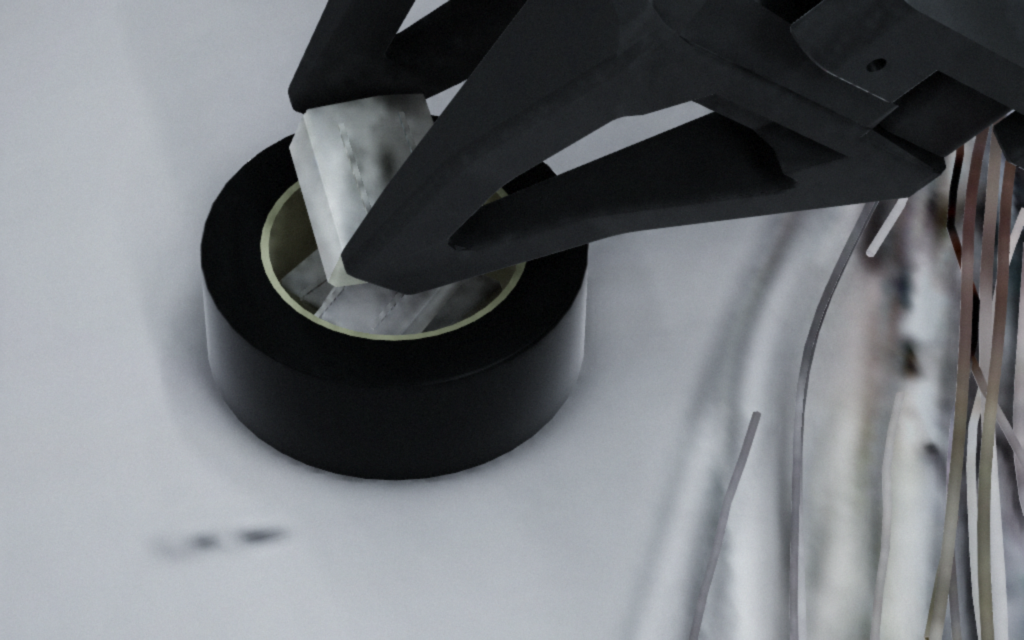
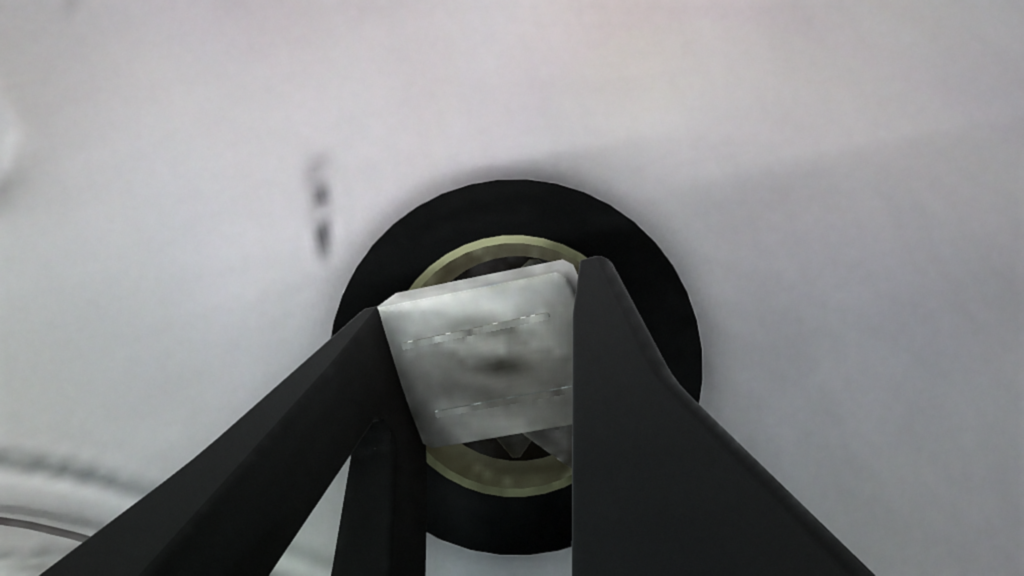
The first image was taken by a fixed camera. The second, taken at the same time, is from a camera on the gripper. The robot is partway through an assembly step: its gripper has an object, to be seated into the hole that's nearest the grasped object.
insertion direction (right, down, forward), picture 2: [0.04, 0.05, 1.00]
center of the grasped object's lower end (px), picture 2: (508, 341)
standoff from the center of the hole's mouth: 8.7 mm
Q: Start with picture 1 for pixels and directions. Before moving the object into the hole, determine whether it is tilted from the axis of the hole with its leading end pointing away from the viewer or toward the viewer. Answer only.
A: away
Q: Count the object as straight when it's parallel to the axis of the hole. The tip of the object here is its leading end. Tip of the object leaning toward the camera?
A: No
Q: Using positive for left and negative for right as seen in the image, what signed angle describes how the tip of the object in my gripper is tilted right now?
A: 17°
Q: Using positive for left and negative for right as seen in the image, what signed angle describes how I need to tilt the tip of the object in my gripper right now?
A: -17°
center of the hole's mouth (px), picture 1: (394, 242)
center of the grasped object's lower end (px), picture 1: (368, 203)
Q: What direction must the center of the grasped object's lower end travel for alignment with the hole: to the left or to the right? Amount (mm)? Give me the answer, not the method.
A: 3.8 mm right
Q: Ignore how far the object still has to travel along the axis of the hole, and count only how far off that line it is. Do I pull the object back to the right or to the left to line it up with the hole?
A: right
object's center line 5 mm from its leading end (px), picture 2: (501, 353)
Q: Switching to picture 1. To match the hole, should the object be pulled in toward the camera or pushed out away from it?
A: Pushed out
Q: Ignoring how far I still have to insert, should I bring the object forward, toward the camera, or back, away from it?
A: I should bring it back.
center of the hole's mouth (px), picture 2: (513, 364)
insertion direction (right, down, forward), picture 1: [-0.02, 0.69, 0.73]
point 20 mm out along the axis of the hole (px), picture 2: (507, 375)
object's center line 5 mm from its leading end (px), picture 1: (377, 183)
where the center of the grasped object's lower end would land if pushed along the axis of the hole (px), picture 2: (510, 339)
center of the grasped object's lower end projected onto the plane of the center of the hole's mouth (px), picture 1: (369, 246)
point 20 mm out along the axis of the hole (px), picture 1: (393, 143)
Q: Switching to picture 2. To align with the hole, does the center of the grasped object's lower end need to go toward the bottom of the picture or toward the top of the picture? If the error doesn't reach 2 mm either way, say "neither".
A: down
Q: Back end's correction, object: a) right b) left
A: a
